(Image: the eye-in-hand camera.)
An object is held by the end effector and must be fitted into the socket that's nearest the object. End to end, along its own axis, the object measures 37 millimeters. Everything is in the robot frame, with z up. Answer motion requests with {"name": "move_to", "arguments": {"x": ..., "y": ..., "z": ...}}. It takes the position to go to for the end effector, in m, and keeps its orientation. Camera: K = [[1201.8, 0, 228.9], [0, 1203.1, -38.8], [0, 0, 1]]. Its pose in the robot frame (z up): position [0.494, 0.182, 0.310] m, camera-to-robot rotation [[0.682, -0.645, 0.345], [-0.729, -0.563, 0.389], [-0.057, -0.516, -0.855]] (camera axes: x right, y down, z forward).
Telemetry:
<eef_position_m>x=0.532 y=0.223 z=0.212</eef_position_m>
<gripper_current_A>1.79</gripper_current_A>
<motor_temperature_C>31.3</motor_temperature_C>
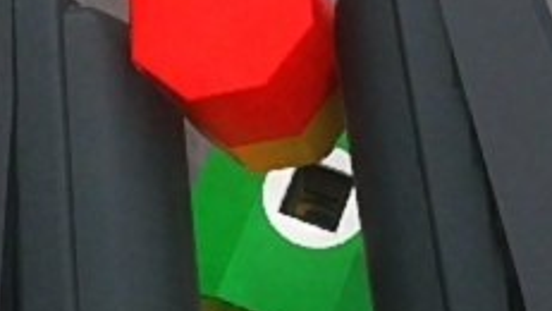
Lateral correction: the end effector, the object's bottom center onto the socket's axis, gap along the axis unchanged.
{"name": "move_to", "arguments": {"x": 0.532, "y": 0.223, "z": 0.212}}
